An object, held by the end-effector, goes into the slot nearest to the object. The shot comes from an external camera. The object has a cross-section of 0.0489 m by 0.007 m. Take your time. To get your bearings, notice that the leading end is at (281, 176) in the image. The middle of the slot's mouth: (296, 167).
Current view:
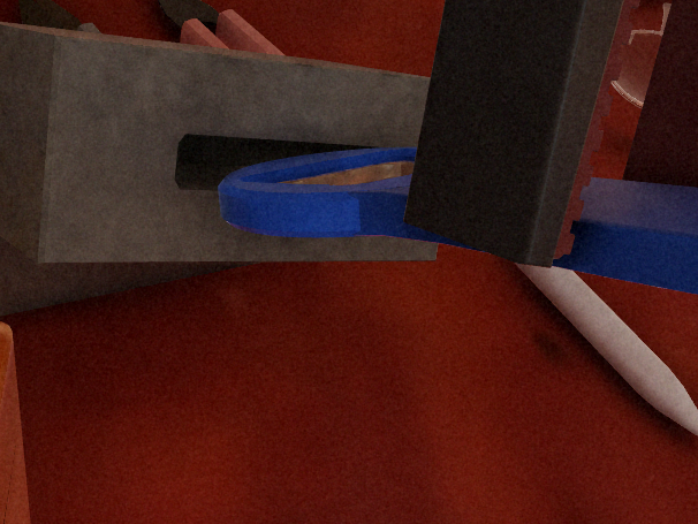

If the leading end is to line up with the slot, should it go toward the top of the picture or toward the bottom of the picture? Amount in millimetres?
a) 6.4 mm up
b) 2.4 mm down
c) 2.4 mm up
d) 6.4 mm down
c

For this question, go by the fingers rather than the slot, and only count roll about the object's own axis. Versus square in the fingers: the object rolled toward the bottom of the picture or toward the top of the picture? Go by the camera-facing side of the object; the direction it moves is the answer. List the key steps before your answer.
Across its leading end, its midline runs from (280, 158) to (283, 194)
Square in the fingers, that would run from (284, 158) to (278, 194)
So it's rolled about 17° toward the bottom of the picture
Final answer: Down

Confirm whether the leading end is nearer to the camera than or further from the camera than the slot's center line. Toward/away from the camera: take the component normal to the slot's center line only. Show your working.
Leading end at (281, 176), slot at (296, 167)
Gap along the axis ≈ 0.8 mm
Pushed straight in, it lands at (279, 175)
Its miss has a component of 13.8 px nearer to the camera
Scale that way ≈ 4.29 px/mm
Offset = 13.8 / 4.29 = 3.2 mm
Final answer: Nearer

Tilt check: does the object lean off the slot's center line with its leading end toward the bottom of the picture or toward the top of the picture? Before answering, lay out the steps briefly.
Leading end at (281, 176)
50 mm back along its center line: (463, 202)
If it were straight, that would be at (452, 234)
The difference has a component of 33.8 px toward the top of the picture
At about 6.58 px/mm, that's 33.8 / 6.58 = 5.1 mm
Its tail end leans asin(5.1 / 50) = 6° that way, so its leading end points toward the bottom of the picture
Final answer: Down

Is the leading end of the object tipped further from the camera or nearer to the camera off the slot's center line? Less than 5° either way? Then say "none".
none

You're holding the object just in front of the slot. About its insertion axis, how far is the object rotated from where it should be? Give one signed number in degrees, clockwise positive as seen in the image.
-11°

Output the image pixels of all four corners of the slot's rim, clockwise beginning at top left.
(179, 133), (405, 148), (397, 197), (173, 189)

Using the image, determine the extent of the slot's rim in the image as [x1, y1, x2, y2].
[173, 133, 405, 197]

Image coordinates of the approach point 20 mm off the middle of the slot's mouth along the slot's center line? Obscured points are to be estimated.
(356, 186)

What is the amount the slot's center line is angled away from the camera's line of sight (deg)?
34°

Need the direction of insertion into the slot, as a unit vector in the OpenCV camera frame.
[-0.52, -0.26, 0.82]

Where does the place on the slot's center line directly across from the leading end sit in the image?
(298, 168)

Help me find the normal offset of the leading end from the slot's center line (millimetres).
4.0 mm

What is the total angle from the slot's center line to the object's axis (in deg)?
6°
